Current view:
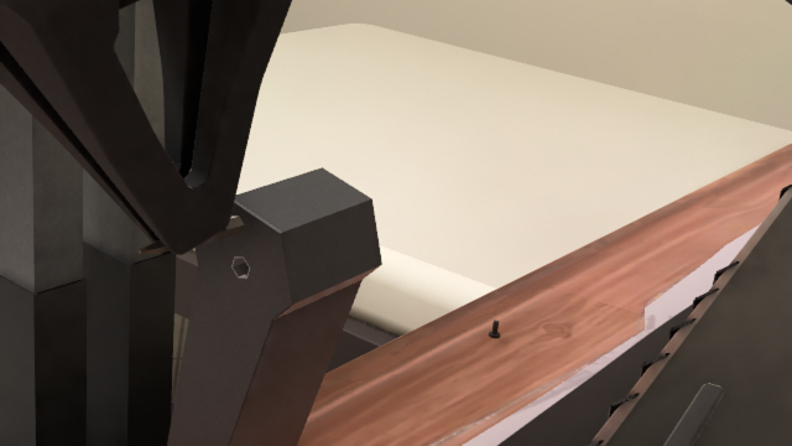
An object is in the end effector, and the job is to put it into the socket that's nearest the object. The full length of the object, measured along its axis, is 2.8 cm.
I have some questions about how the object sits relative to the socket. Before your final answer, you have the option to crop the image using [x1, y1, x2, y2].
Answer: [130, 150, 300, 320]
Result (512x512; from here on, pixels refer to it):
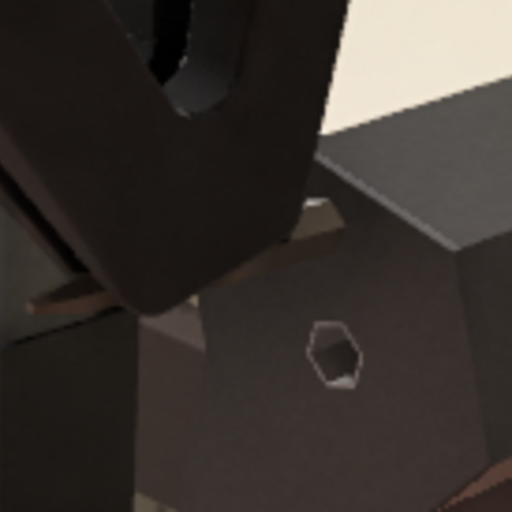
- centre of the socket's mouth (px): x=334, y=354
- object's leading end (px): x=324, y=226
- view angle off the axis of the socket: 46.9 degrees
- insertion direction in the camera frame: [0.58, -0.24, 0.78]
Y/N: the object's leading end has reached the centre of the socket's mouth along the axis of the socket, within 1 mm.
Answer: no
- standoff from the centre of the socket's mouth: 0.0030 m
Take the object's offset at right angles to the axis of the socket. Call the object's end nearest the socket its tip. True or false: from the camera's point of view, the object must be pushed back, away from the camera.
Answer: True
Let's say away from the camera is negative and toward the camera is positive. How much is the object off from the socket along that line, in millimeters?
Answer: +7.0 mm
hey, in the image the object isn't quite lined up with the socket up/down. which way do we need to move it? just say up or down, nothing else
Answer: down
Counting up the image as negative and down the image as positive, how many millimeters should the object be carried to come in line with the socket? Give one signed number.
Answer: +9.3 mm
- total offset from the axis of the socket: 0.0116 m
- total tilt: 2.7 degrees
